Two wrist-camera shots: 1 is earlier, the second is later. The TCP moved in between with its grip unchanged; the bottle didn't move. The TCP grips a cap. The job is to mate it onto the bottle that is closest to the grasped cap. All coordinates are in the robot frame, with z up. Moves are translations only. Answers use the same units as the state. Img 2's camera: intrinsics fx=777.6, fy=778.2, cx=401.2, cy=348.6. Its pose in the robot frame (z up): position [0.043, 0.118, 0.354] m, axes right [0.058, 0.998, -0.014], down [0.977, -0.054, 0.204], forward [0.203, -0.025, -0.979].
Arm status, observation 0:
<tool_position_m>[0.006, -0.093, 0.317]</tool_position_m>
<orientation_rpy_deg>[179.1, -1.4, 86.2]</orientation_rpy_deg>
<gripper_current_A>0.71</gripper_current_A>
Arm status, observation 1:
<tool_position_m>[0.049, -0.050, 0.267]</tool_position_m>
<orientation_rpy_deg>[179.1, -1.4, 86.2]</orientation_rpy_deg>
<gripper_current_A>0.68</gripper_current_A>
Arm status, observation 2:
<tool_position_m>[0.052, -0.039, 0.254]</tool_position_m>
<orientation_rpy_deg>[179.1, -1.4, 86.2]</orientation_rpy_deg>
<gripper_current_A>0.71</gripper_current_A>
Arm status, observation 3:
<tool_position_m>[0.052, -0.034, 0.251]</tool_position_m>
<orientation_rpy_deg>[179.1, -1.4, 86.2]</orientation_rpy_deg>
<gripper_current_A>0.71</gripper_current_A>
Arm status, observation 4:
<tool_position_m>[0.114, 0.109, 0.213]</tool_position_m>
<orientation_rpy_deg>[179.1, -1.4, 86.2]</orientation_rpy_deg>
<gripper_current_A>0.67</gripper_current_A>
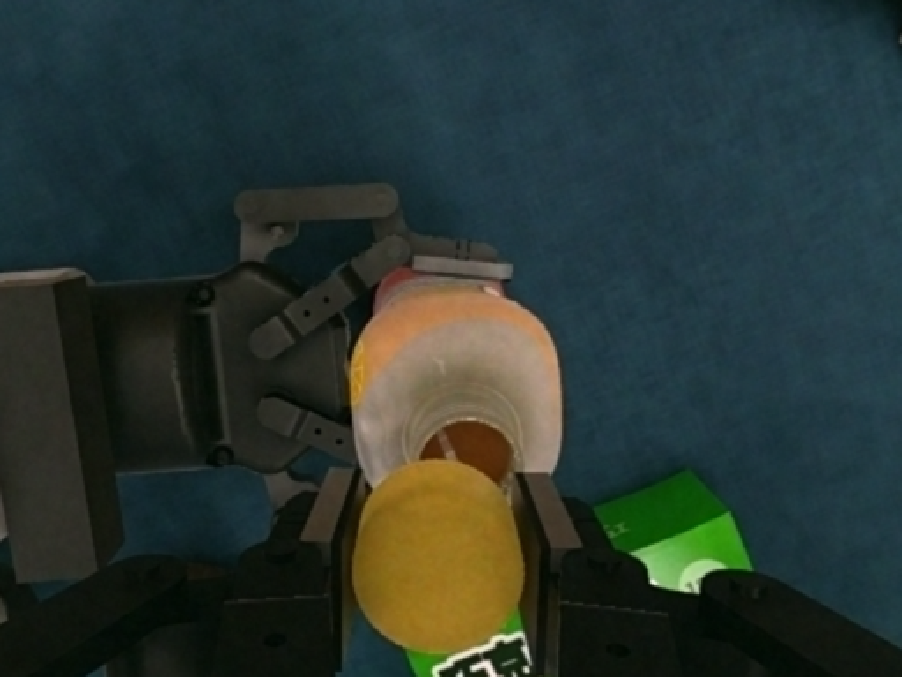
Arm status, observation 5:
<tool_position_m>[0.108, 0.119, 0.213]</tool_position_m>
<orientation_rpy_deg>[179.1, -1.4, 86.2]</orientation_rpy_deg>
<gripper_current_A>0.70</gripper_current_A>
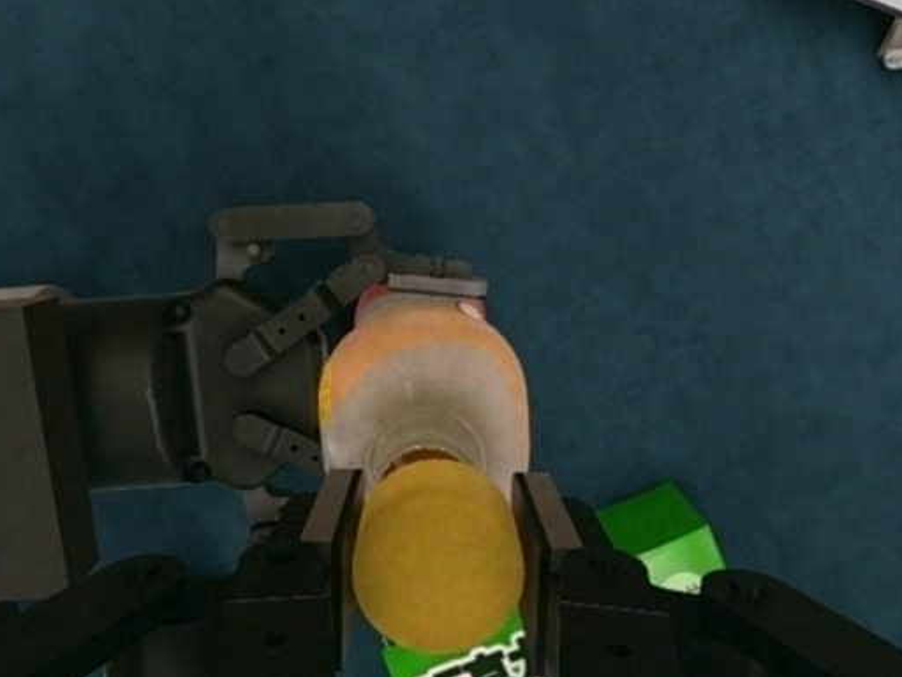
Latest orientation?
[179.1, -1.4, 86.2]

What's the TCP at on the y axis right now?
0.119 m
